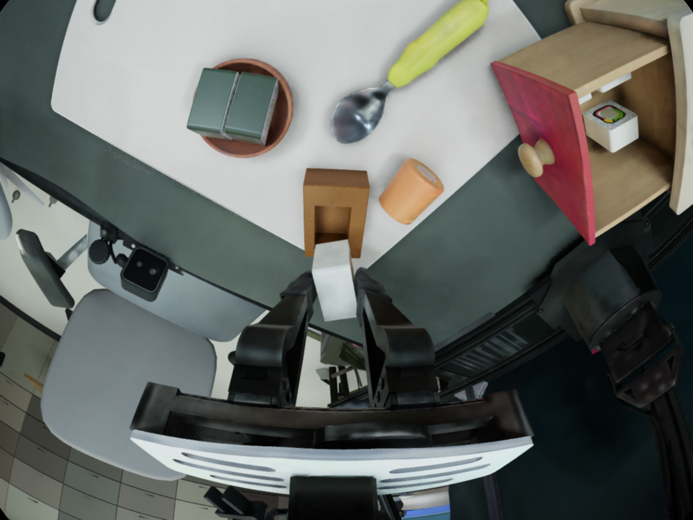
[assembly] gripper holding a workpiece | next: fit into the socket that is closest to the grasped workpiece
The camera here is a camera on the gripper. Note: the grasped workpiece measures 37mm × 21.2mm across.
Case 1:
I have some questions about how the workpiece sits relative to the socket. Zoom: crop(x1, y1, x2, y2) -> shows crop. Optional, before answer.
crop(280, 170, 450, 340)
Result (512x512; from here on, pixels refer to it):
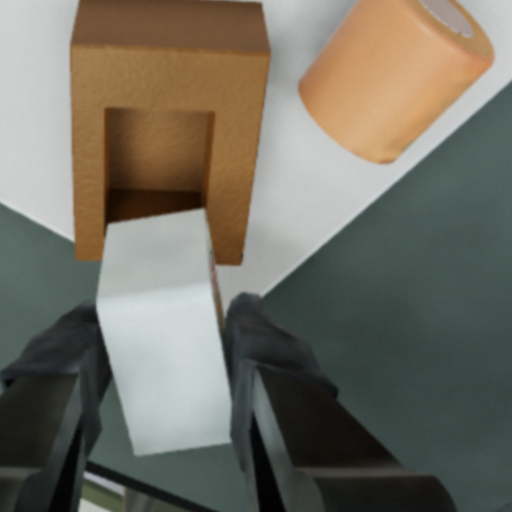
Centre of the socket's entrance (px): (156, 178)
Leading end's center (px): (171, 285)
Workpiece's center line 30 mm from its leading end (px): (171, 359)
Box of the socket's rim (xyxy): [103, 107, 216, 242]
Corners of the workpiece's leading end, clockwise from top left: (108, 220), (204, 204), (229, 344), (140, 358)
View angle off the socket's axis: 37.8°
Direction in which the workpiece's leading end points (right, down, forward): [-0.03, -0.47, 0.88]
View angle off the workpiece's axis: 28.9°
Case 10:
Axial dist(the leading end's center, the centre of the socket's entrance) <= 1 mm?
No
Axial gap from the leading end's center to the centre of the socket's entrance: 37.9 mm
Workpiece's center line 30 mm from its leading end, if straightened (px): (171, 390)
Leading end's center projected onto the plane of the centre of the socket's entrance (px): (171, 181)
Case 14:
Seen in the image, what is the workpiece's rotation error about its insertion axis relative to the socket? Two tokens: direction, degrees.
anticlockwise 13.0
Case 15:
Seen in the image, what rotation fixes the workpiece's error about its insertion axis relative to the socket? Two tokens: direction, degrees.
clockwise 13.0
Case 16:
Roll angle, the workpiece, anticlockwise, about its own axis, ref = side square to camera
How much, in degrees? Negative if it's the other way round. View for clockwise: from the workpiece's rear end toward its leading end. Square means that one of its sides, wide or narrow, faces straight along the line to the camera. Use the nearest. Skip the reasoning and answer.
+10.1
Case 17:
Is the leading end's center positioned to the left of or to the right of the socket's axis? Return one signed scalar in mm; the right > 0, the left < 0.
+3.8
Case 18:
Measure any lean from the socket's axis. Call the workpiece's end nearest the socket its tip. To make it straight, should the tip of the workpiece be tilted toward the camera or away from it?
The tip should be tilted 15.7° toward the camera.
